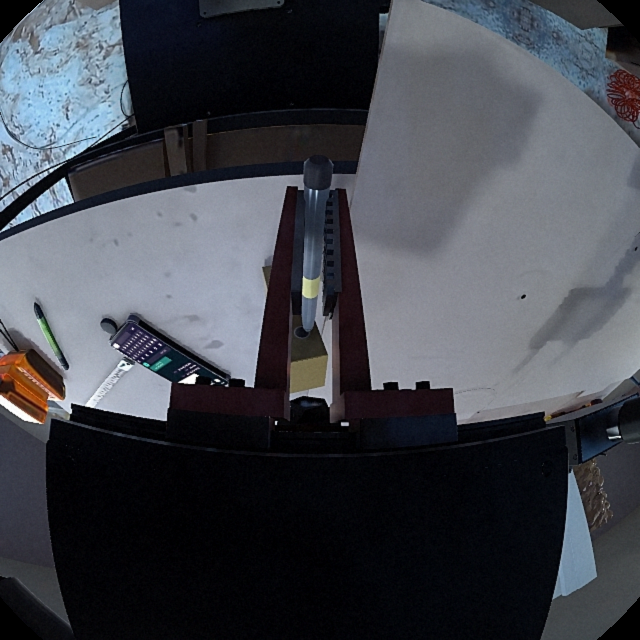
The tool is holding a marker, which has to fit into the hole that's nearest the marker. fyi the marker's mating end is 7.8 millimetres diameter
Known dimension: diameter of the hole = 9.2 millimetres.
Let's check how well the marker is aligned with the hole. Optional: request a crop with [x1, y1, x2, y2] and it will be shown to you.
[250, 270, 350, 370]
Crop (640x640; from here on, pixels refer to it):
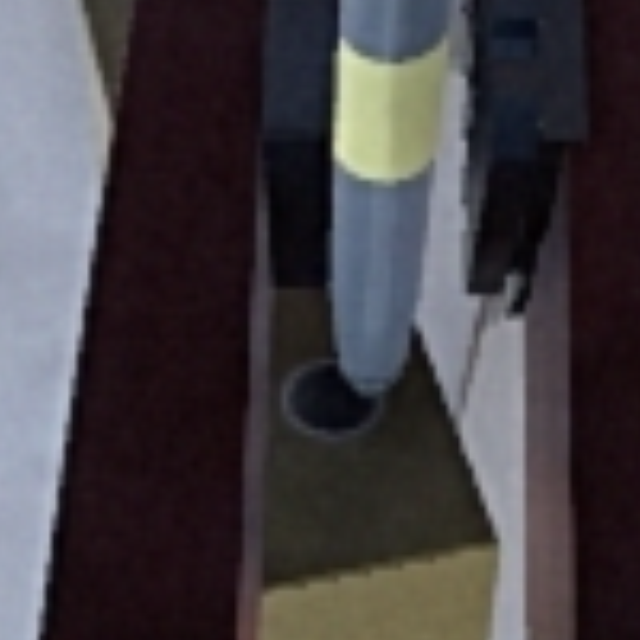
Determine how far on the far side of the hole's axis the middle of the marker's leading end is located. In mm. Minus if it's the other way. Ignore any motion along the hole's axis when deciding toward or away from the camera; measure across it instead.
0.0
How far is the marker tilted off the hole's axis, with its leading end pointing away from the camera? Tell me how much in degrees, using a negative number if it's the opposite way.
17
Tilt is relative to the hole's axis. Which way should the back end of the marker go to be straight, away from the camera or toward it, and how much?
Away from the camera, 17 degrees.
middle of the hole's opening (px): x=333, y=398
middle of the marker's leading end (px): x=369, y=390
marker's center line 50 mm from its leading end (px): x=384, y=143
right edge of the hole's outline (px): x=377, y=398
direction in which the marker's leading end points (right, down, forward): [-0.06, 0.43, 0.90]
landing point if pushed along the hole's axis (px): x=369, y=398
